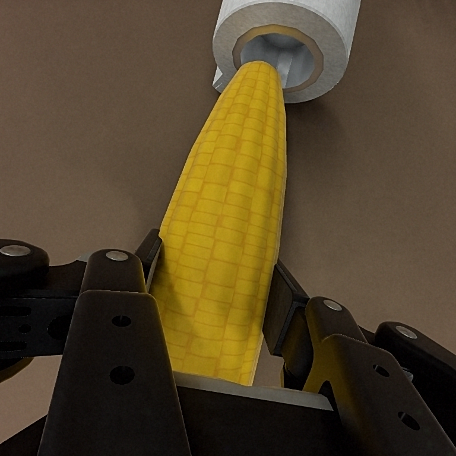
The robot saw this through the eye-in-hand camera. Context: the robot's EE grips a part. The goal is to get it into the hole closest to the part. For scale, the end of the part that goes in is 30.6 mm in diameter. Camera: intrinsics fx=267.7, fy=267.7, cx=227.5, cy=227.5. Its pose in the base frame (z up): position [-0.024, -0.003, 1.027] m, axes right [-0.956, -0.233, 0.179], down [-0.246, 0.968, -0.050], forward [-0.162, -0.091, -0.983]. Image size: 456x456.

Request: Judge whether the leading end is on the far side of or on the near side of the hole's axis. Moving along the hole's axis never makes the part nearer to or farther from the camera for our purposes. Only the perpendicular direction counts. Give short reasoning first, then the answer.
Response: Leading end at [261, 70], hole at [276, 64]
Gap along the axis ≈ 3.6 mm
Pushed straight in, it lands at [262, 62]
Its miss has a component of 1.6 px to the far side
Scale that way ≈ 1.66 px/mm
Offset = 1.6 / 1.66 = 1.0 mm
Final answer: far side

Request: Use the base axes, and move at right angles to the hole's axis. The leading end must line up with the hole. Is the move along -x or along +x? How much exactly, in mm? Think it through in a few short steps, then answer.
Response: Move right ≈ 5.9 mm, along [-0.99, 0.00, 0.17]
Move to the far side ≈ -0.9 mm, along [-0.17, 0.00, -0.99]
x: 5.9 × -0.99 + -0.9 × -0.17 = -5.7 mm
Final answer: 5.7 mm -x

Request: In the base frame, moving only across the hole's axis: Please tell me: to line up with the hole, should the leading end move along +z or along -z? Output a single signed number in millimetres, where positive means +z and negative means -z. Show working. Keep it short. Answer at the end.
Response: Move right ≈ 5.9 mm, along [-0.99, 0.00, 0.17]
Move to the far side ≈ -0.9 mm, along [-0.17, 0.00, -0.99]
z: 5.9 × 0.17 + -0.9 × -0.99 = 1.9 mm
Final answer: 1.9

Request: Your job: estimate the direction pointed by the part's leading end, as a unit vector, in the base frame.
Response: [0.00, -1.00, -0.03]

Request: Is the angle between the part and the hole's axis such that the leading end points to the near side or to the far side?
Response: far side

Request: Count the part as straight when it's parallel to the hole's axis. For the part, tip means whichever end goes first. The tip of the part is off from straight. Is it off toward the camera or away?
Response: away

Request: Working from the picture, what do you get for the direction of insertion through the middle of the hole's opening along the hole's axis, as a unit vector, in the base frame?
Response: [0.00, -1.00, 0.00]

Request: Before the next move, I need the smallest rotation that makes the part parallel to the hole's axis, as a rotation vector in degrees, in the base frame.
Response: [-2, 0, 0]

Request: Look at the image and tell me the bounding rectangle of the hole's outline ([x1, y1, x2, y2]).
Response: [240, 32, 314, 88]

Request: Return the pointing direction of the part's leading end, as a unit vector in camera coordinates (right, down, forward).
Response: [0.23, -0.97, 0.12]

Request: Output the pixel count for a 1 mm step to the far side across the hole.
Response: 1.7

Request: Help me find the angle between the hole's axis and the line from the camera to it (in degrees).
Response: 52

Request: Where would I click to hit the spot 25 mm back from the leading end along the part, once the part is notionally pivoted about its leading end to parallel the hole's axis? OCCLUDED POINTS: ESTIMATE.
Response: [248, 123]

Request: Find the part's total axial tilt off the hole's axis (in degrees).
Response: 2
